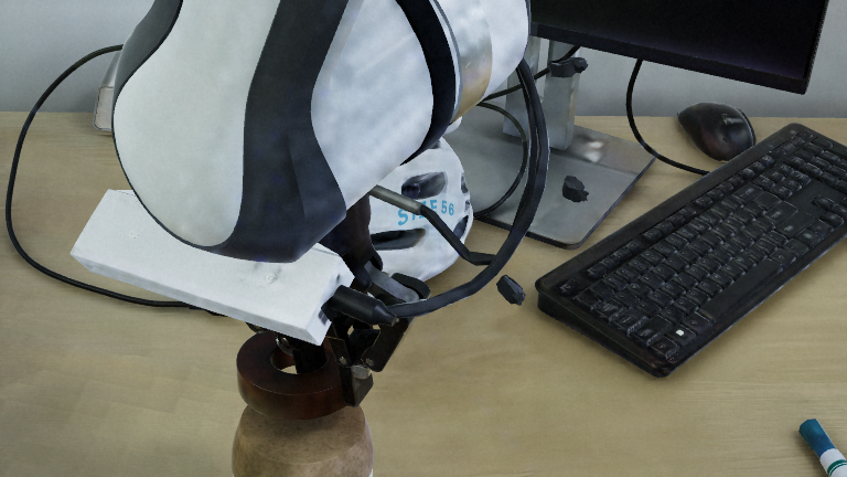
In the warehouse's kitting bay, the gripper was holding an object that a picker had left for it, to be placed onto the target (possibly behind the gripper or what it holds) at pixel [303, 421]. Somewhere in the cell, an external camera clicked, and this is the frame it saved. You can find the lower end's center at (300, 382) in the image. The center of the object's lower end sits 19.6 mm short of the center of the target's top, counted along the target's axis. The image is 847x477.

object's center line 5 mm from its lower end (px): (300, 375)
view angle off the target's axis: 48.5 degrees
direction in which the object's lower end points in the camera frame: [-0.02, 0.87, 0.49]
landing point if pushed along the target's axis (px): (300, 406)
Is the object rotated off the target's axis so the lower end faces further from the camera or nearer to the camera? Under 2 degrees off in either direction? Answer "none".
nearer
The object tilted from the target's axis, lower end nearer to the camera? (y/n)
yes
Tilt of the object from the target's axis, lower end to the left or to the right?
right
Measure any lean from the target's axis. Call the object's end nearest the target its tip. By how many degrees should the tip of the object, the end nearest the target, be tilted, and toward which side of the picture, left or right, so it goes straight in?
1.6° to the left
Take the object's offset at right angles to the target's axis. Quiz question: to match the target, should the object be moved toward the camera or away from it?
Toward it
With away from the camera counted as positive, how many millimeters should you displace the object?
-13 mm
